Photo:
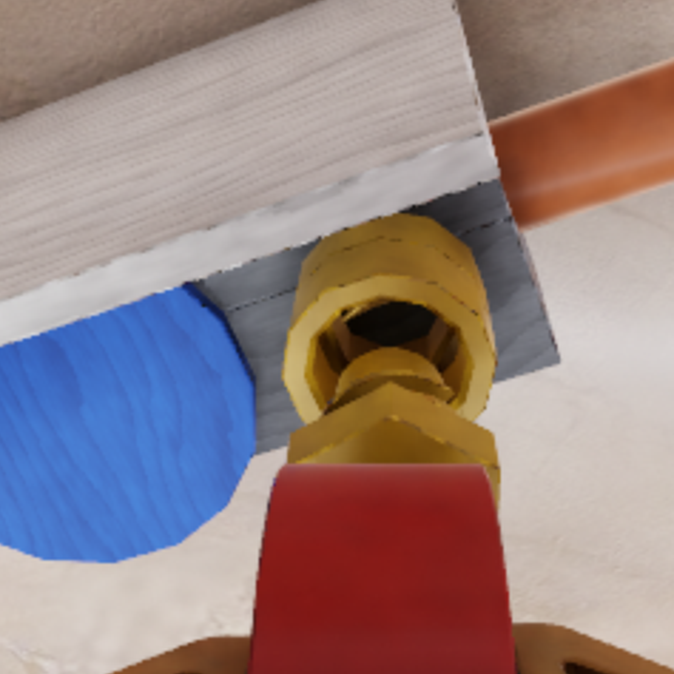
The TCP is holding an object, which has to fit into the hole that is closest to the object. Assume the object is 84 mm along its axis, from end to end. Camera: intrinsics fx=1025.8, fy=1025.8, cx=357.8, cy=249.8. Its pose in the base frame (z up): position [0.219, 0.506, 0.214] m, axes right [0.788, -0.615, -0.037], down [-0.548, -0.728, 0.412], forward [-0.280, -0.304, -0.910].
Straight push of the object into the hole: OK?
Not yet. Move the object 3 mm toward the camera. Then guide it straight in.
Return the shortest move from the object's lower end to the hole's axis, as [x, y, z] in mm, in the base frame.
[1.5, 2.4, 0.0]
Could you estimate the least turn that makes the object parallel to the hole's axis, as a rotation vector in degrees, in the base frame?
[1, -2, 0]
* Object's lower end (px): [390, 388]
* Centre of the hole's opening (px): [388, 370]
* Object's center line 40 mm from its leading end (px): [393, 588]
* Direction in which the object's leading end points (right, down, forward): [0.02, -0.39, 0.92]
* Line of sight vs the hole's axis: 31°
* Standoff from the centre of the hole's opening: 0 mm
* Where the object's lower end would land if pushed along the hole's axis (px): [390, 388]
